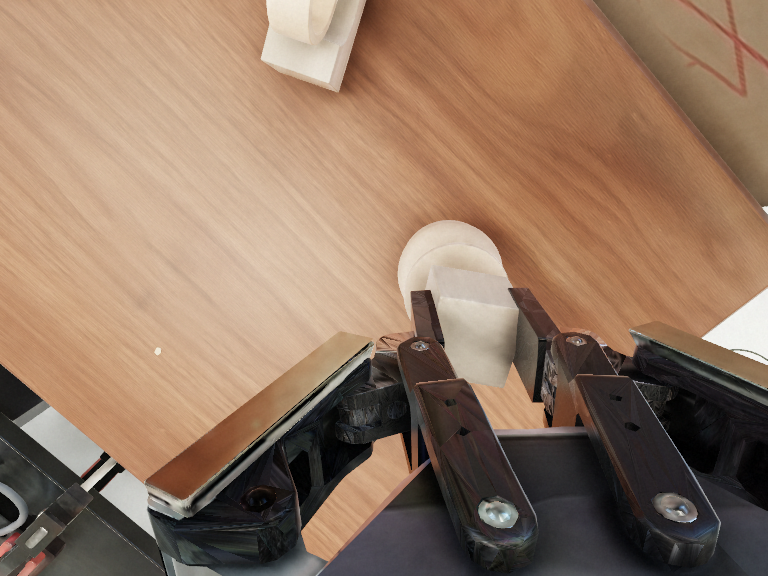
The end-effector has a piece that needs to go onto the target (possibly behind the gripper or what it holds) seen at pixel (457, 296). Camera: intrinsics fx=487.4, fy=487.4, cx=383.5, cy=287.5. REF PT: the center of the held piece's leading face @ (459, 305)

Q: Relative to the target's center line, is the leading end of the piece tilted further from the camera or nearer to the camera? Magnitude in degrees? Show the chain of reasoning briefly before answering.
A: Leading end at (459, 305)
20 mm back along its center line: (467, 329)
If it were straight, that would be at (465, 322)
The difference has a component of 8.0 px further from the camera
At about 2.84 px/mm, that's 8.0 / 2.84 = 2.8 mm
Its back end leans asin(2.8 / 20) = 8° that way, so its leading end points nearer to the camera
Answer: nearer, 8°

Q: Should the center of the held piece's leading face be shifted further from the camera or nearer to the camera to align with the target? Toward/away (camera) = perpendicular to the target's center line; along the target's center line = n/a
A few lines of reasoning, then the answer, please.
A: Leading end at (459, 305), target at (457, 296)
Gap along the axis ≈ 5.2 mm
Pushed straight on, it lands at (458, 301)
Its miss has a component of 5.0 px further from the camera
Scale that way ≈ 2.51 px/mm
Offset = 5.0 / 2.51 = 2.0 mm
Answer: nearer

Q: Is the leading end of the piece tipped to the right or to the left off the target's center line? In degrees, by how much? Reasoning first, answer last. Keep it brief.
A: Leading end at (459, 305)
20 mm back along its center line: (467, 329)
If it were straight, that would be at (465, 322)
The difference has a component of 0.3 px to the right
At about 3.02 px/mm, that's 0.3 / 3.02 = 0.1 mm
Its back end leans asin(0.1 / 20) = 0° that way
Answer: 0°

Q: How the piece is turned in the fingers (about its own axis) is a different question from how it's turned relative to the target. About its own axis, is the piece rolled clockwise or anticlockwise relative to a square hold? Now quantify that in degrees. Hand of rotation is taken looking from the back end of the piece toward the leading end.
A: clockwise, 13°
